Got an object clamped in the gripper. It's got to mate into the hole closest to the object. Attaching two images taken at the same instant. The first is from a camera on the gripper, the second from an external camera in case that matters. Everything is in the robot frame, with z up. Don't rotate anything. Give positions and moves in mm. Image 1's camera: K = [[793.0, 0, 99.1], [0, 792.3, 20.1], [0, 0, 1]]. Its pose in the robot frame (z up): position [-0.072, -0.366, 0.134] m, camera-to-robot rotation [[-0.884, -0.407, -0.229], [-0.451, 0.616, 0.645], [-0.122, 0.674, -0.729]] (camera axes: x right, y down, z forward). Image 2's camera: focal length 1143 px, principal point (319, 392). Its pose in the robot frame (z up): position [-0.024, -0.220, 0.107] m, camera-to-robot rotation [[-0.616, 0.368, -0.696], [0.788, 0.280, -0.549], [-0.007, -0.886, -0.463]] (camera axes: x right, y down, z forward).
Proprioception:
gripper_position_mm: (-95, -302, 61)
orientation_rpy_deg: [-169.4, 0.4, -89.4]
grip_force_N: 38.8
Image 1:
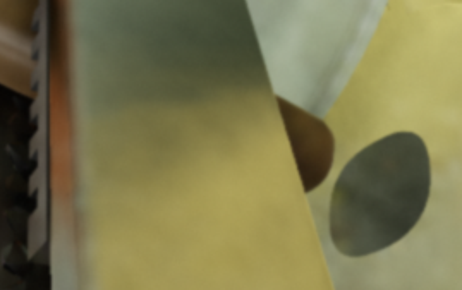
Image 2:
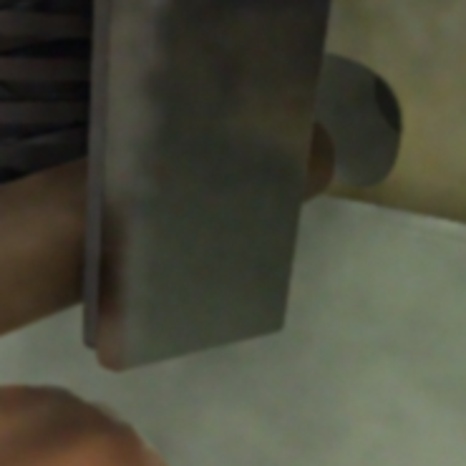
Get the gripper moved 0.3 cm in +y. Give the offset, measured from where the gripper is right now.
(0, 3, 0)

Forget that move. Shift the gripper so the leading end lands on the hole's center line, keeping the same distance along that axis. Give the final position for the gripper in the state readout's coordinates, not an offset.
(-95, -303, 62)
